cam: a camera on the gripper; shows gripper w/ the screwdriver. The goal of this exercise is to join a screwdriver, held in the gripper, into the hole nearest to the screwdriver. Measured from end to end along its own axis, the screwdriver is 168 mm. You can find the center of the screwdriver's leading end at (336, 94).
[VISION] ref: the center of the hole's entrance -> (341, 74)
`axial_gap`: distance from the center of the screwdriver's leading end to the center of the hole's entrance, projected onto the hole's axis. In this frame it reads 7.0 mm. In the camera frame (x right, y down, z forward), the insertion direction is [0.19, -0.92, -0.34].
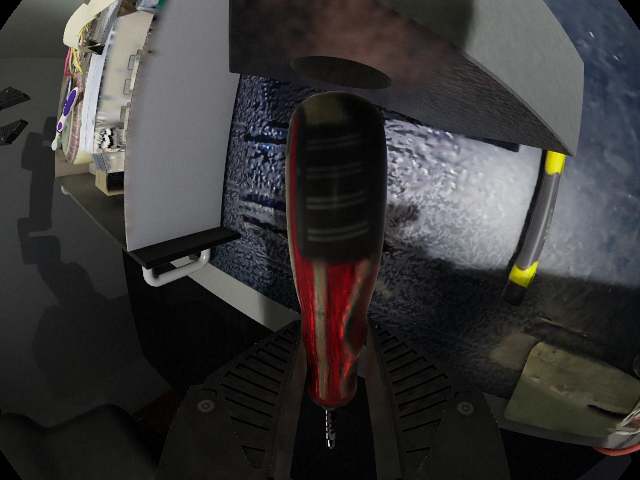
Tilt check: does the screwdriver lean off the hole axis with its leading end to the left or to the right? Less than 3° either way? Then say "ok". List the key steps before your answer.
Leading end at (336, 94)
50 mm back along its center line: (336, 247)
If it were straight, that would be at (308, 239)
The difference has a component of 28.3 px to the right
At about 2.95 px/mm, that's 28.3 / 2.95 = 9.6 mm
Its rear end leans asin(9.6 / 50) = 11° that way, so its leading end points to the left
Final answer: Left
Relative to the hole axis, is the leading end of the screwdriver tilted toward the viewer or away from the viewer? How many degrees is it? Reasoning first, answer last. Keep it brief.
If it were straight, the screwdriver would be seen about 78° from end-on
It's seen about 72° from end-on
Its rear end leans 78 - 72 = 6° toward the viewer, so its leading end points away from the viewer
Final answer: Away, 6°
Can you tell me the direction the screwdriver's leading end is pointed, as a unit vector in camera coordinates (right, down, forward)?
[0.00, -0.97, -0.24]
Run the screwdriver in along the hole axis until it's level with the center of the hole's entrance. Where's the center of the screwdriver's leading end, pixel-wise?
(340, 74)
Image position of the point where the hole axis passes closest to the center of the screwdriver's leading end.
(337, 94)
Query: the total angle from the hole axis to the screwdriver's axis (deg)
13°
